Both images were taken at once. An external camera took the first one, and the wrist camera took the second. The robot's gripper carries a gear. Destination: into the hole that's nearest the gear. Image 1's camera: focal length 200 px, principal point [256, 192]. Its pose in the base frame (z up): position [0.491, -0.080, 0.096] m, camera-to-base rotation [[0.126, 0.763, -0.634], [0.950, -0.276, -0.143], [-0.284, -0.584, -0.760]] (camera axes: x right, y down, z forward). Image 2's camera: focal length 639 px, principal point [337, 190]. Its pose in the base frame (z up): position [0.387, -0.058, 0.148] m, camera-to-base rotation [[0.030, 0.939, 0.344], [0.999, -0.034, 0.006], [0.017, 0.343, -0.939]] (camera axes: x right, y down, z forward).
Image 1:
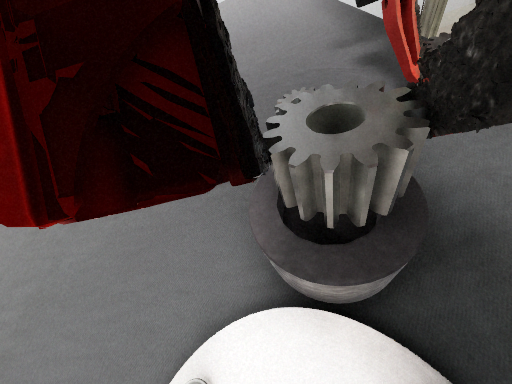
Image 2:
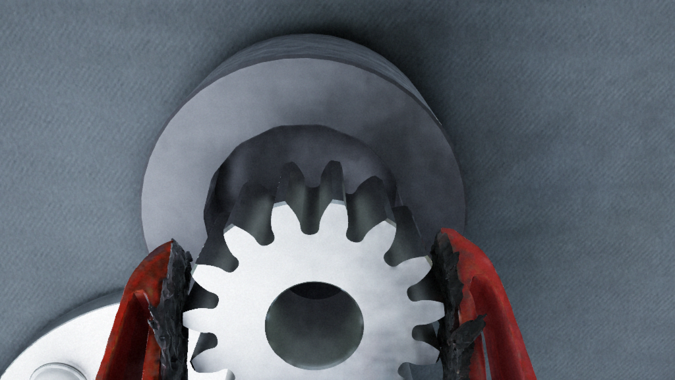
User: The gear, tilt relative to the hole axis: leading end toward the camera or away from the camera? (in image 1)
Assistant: Toward

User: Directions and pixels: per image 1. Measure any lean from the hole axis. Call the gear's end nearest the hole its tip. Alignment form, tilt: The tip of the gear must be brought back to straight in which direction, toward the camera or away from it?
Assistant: The tip must be brought back 3° away from the camera.
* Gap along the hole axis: 15.1 mm
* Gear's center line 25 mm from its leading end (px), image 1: [334, 117]
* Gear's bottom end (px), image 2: [316, 263]
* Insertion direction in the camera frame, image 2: [-0.02, -0.34, 0.94]
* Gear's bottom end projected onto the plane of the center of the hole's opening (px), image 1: [334, 200]
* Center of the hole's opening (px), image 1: [325, 197]
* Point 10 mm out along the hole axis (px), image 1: [325, 183]
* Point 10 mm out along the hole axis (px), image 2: [302, 240]
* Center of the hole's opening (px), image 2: [304, 221]
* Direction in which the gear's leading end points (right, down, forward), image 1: [0.29, 0.63, 0.72]

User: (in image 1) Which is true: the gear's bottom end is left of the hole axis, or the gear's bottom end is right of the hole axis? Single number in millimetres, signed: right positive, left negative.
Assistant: 3.5
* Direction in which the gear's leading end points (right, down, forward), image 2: [-0.02, -0.29, 0.96]
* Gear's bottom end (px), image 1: [334, 178]
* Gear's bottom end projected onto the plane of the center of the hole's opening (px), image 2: [317, 232]
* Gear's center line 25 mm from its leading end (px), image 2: [314, 326]

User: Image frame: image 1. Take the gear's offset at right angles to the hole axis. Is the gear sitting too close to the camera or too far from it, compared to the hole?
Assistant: Too close

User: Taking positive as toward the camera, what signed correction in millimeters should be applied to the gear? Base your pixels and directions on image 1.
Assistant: -1.7 mm

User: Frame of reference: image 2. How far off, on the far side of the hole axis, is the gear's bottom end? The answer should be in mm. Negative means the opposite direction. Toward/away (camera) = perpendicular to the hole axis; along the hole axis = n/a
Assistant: 2.5

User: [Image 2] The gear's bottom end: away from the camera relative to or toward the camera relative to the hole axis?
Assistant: Away
